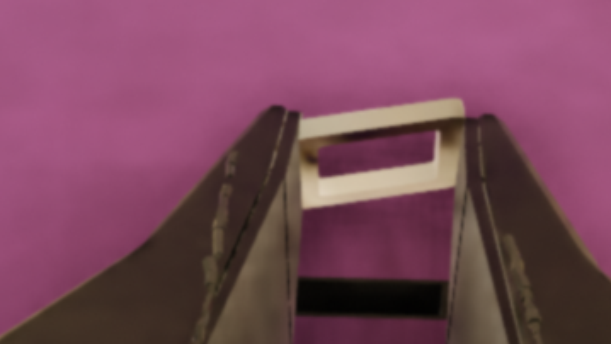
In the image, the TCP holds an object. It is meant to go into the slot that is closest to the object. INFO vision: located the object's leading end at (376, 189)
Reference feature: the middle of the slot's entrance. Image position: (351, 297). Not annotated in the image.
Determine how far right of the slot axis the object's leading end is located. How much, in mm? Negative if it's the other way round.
2

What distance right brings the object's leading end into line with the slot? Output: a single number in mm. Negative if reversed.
-2

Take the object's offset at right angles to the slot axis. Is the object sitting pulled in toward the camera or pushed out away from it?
Pushed out away from the camera, 6 mm.

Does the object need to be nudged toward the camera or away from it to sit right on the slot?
Toward it

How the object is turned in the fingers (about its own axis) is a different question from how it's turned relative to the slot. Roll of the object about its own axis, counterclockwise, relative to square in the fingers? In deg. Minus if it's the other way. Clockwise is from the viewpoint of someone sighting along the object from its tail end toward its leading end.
13

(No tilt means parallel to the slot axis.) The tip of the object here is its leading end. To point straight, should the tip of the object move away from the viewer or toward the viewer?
toward

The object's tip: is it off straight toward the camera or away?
Away, by 12°.

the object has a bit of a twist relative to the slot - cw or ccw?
ccw

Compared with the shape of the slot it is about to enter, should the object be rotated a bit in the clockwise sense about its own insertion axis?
Yes
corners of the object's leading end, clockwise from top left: (293, 192), (455, 168), (459, 186), (296, 210)
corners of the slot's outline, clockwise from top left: (262, 279), (441, 284), (441, 315), (259, 311)
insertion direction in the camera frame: [-0.05, 0.75, 0.66]
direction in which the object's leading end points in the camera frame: [-0.05, 0.60, 0.80]
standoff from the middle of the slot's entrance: 7 mm
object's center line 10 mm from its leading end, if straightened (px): (379, 114)
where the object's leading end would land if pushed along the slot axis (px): (374, 241)
